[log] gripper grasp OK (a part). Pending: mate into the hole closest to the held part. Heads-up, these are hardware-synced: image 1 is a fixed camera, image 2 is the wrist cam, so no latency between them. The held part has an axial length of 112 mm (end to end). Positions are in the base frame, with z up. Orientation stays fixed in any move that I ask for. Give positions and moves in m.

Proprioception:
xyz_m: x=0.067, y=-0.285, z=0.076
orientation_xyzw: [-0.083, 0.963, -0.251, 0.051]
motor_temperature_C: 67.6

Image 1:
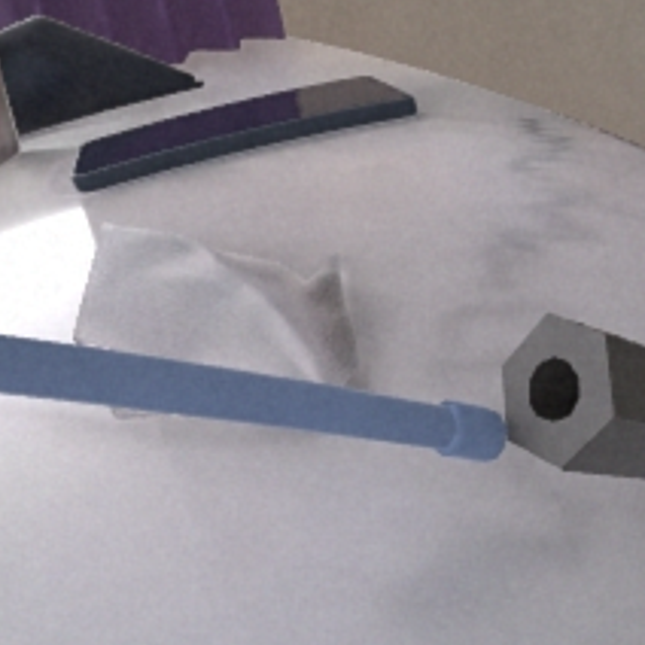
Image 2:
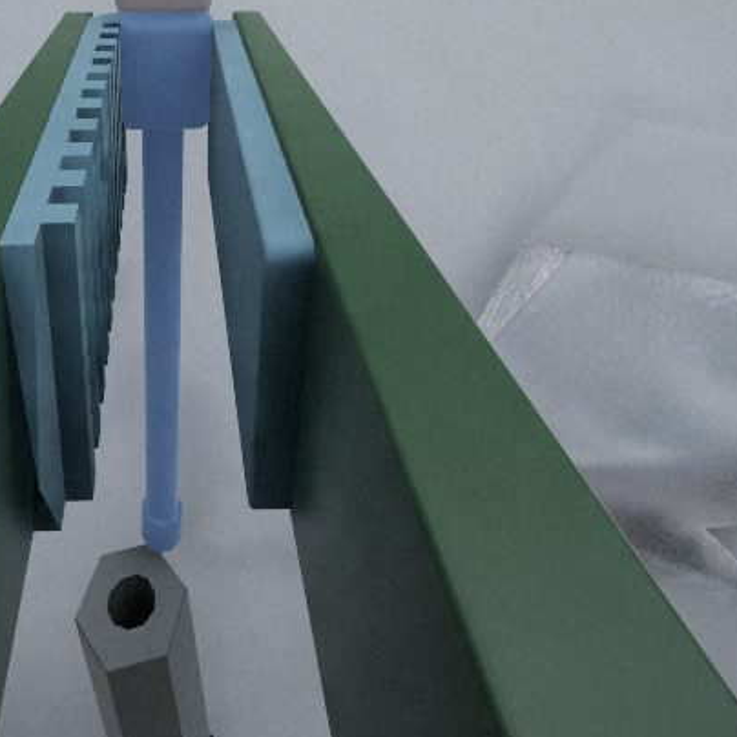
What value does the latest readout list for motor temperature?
67.6 C
